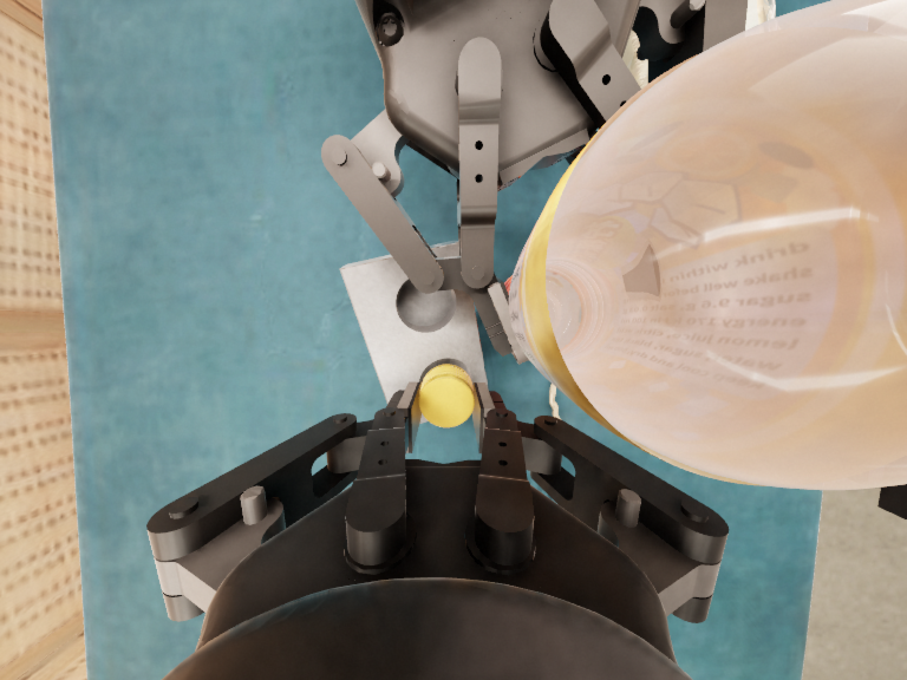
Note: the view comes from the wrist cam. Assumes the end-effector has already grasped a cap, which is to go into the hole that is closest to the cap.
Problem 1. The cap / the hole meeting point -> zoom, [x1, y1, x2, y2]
[390, 310, 510, 430]
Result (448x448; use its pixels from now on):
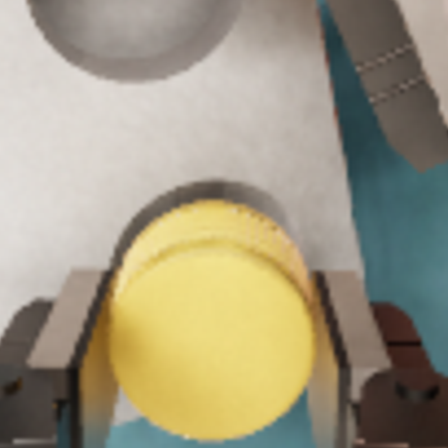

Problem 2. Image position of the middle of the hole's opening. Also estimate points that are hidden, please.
(209, 271)

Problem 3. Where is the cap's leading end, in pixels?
(213, 295)

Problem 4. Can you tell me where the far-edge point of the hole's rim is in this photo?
(237, 349)

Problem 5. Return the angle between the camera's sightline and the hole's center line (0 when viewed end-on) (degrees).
31°

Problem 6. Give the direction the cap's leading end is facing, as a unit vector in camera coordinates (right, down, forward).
[-0.01, -0.17, 0.99]

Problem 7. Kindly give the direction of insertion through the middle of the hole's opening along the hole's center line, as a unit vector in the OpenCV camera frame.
[-0.21, -0.35, 0.91]

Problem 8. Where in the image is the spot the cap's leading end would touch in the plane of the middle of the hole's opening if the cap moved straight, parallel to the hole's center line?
(205, 271)

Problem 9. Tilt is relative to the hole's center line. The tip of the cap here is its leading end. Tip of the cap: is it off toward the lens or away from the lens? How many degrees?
Away from the lens, 14°

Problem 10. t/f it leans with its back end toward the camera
true

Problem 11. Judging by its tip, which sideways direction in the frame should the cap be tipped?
Left
